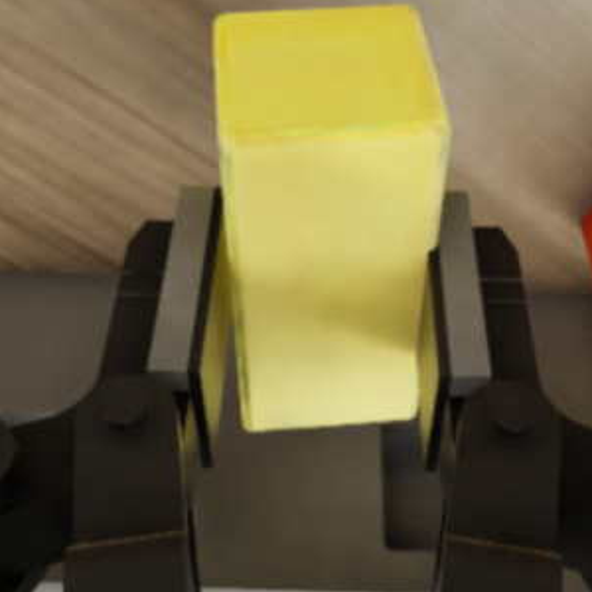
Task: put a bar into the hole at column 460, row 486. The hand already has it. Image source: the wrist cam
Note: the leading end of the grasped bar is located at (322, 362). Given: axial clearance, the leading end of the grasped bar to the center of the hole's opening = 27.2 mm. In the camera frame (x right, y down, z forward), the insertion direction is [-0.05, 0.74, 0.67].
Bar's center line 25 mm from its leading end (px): (323, 261)
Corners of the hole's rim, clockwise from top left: (380, 424), (528, 430), (550, 555), (384, 549)
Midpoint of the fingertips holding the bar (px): (324, 259)
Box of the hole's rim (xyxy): [380, 424, 550, 555]
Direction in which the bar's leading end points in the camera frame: [-0.02, 0.68, 0.73]
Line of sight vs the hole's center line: 39°
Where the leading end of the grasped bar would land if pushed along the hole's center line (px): (317, 462)
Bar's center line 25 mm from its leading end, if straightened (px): (329, 251)

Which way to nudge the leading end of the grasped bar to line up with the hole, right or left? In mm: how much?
28.0 mm right

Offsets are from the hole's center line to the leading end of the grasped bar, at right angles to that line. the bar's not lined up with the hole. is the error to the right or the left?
to the left

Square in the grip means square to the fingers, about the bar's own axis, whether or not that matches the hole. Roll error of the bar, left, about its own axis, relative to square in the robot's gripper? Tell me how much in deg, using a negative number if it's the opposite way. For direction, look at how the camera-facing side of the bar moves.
-7

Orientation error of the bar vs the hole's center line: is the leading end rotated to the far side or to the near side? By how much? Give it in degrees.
6° to the far side

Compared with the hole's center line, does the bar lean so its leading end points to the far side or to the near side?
Far side

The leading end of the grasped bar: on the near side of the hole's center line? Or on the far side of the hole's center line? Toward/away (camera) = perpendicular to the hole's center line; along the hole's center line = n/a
Far side

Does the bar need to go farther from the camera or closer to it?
Closer to the camera, by 1.0 mm.

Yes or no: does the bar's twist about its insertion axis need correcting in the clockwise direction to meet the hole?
Yes

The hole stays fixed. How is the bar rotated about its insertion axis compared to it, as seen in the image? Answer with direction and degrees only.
counterclockwise 7 degrees
